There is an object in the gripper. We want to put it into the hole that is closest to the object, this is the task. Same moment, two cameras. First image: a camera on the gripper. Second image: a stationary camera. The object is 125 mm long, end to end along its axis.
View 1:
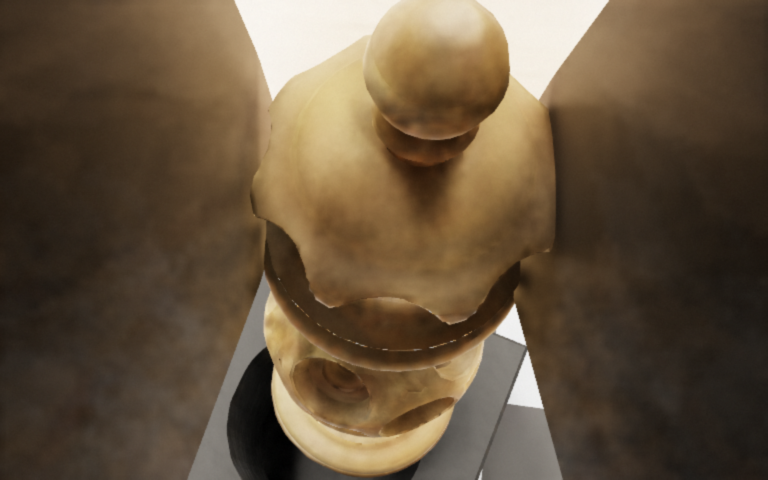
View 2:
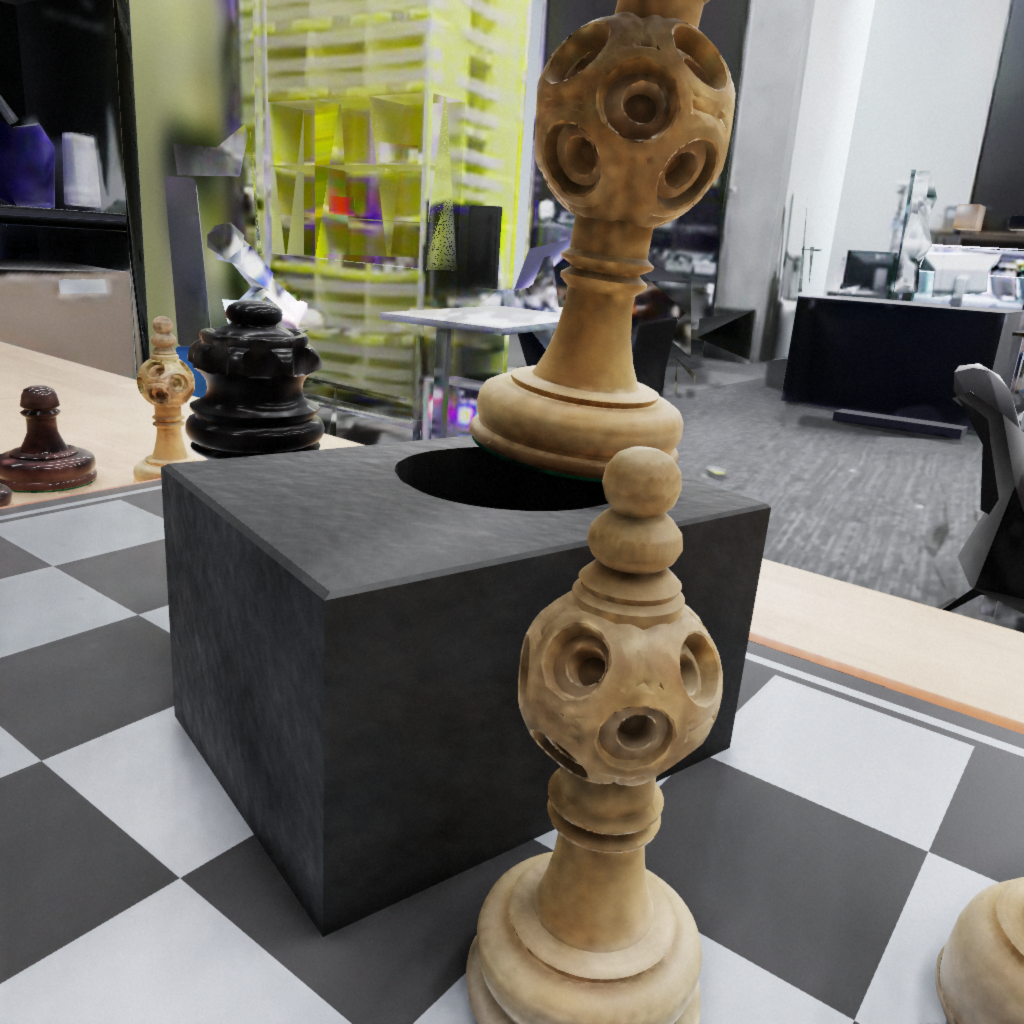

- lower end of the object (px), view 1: x=364, y=382
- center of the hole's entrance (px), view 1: x=327, y=419
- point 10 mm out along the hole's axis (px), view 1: x=321, y=413
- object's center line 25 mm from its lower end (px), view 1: x=367, y=357
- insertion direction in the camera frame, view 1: [0.04, 0.32, 0.95]
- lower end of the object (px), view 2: x=572, y=450
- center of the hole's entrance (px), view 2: x=512, y=474
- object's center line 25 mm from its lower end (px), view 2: x=597, y=306
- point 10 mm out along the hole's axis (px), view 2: x=516, y=418
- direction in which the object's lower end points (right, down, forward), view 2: [-0.15, 0.93, 0.33]
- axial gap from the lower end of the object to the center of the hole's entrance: 4.5 mm
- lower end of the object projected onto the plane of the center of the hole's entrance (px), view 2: x=569, y=475
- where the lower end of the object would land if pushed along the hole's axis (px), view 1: x=365, y=386
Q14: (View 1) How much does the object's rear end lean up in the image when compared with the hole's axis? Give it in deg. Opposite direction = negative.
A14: 1
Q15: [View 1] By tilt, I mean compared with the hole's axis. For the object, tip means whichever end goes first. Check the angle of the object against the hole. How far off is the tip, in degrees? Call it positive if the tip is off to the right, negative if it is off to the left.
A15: -5°
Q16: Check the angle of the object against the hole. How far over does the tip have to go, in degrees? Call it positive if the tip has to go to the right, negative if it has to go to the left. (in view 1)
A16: +5°
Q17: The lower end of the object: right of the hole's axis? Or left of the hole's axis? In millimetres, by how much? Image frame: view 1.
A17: 7.8 mm right
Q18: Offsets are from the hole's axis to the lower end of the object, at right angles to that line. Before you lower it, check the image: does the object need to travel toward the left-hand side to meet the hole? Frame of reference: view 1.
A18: Yes
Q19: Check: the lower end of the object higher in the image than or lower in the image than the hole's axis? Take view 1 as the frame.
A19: higher
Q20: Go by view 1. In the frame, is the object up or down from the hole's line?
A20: It's up from the line in the frame.
